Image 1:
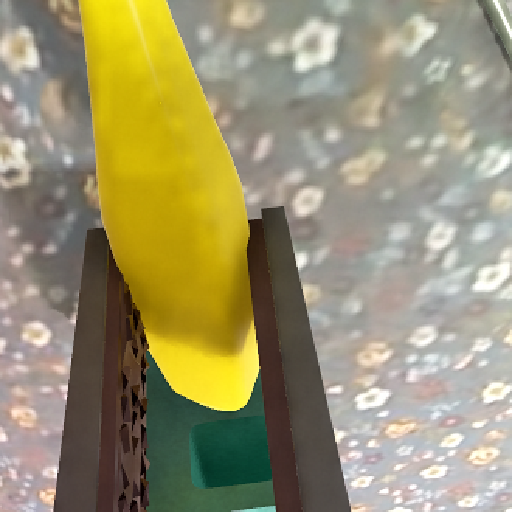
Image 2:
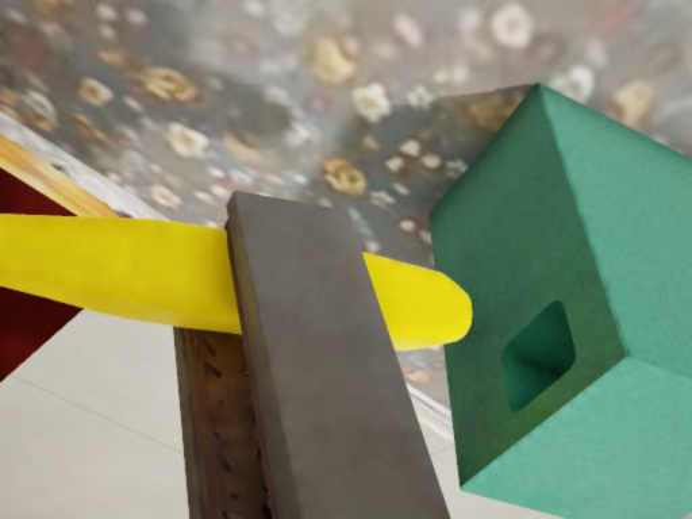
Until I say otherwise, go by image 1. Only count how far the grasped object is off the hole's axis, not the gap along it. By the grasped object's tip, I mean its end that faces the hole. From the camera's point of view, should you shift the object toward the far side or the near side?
The near side

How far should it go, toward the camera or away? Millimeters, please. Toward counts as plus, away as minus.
+4 mm

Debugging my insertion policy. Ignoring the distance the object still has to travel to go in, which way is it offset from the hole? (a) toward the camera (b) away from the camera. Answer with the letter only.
b

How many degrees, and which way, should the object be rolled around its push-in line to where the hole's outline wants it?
25.6° counterclockwise.

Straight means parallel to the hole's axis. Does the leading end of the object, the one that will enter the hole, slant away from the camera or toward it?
away

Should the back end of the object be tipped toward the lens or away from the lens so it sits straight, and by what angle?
Away from the lens, 12.8°

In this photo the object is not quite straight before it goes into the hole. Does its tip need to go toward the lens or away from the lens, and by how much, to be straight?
Toward the lens, 12.8°

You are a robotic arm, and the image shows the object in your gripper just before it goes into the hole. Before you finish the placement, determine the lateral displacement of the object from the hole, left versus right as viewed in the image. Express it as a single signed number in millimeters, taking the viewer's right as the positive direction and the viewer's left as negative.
-1 mm

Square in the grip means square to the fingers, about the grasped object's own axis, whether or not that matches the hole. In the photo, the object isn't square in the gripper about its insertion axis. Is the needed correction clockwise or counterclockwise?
Counterclockwise
